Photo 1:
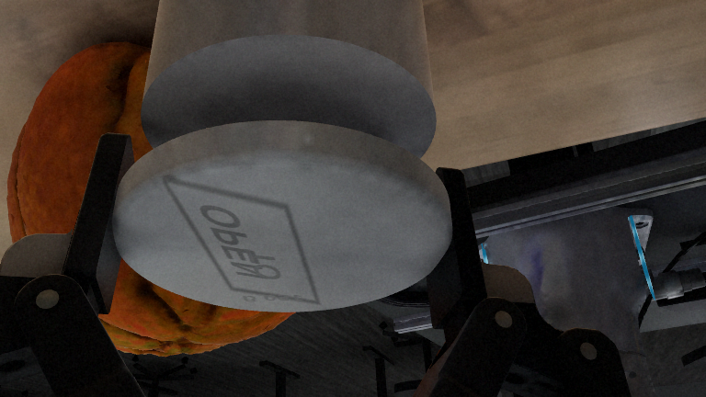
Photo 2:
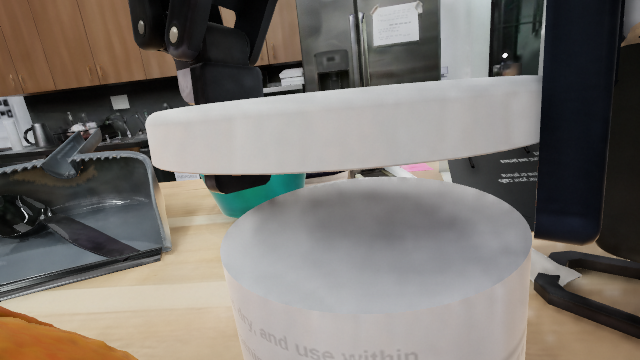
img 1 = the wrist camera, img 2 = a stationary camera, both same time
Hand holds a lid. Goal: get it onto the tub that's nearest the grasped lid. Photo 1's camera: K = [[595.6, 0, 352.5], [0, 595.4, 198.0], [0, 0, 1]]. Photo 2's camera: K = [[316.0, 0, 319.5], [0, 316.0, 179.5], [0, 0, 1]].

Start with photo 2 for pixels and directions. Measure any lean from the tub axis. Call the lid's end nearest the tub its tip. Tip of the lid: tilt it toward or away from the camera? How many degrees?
Away, 3°
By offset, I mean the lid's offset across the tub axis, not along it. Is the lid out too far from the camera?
No
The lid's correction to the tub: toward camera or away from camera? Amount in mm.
Away from camera, 4 mm.
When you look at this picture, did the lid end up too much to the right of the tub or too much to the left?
left
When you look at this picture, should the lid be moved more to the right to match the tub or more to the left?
right
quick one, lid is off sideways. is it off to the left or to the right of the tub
to the left
